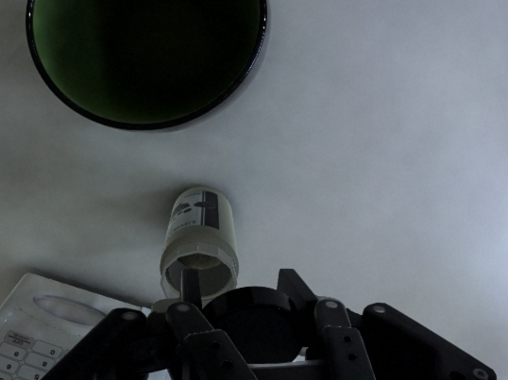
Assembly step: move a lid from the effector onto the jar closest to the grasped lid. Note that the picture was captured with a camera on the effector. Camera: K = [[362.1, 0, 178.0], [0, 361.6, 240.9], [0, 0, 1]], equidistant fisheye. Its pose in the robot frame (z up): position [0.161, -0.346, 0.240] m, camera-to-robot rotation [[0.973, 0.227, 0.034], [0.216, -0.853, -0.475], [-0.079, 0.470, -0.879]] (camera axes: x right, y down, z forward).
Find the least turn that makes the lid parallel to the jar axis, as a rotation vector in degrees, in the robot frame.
[-1, -5, 0]
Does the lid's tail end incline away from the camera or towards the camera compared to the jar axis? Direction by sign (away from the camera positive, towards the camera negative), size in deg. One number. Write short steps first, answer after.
Leading end at (246, 328)
10 mm back along its center line: (250, 345)
If it were straight, that would be at (248, 344)
The difference has a component of 0.7 px away from the camera
At about 1.78 px/mm, that's 0.7 / 1.78 = 0.4 mm
Its tail end leans asin(0.4 / 10) = 2° that way, so its leading end points towards the camera
Answer: 2
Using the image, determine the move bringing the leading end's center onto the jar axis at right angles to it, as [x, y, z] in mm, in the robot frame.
[-20.3, -7.6, 0.0]
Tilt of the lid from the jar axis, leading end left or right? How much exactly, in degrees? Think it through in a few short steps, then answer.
Leading end at (246, 328)
10 mm back along its center line: (250, 345)
If it were straight, that would be at (248, 344)
The difference has a component of 2.1 px right
At about 2.51 px/mm, that's 2.1 / 2.51 = 0.8 mm
Its tail end leans asin(0.8 / 10) = 5° that way, so its leading end points left
Answer: 5° left
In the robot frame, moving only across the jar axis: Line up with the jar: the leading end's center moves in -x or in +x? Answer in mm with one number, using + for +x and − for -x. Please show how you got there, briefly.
Move right ≈ -21.6 mm, along [0.95, 0.30, 0.00]
Move away from the camera ≈ 1.2 mm, along [0.30, -0.95, 0.00]
x: -21.6 × 0.95 + 1.2 × 0.3 = -20.2 mm
Answer: -20.2
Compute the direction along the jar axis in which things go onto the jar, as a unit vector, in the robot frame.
[0.00, 0.00, -1.00]
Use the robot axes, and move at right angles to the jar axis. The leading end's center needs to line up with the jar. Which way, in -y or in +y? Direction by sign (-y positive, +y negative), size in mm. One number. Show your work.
Move right ≈ -21.6 mm, along [0.95, 0.30, 0.00]
Move away from the camera ≈ 1.2 mm, along [0.30, -0.95, 0.00]
y: -21.6 × 0.3 + 1.2 × -0.95 = -7.6 mm
Answer: 7.6
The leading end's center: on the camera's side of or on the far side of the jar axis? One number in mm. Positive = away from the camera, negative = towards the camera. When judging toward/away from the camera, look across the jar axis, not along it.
-1.2
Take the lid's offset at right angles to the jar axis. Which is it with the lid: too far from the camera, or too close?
Too close to the camera, 1.2 mm.
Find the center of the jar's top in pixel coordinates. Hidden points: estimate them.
(198, 283)
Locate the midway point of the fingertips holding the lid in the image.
(236, 285)
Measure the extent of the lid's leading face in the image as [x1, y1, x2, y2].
[193, 285, 298, 362]
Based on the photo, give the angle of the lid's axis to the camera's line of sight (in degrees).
45
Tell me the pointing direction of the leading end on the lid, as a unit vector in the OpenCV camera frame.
[-0.01, -0.50, 0.87]
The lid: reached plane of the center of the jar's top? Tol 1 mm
no
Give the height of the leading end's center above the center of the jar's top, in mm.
35.5
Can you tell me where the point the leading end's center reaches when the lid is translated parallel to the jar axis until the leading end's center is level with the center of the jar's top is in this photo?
(241, 280)
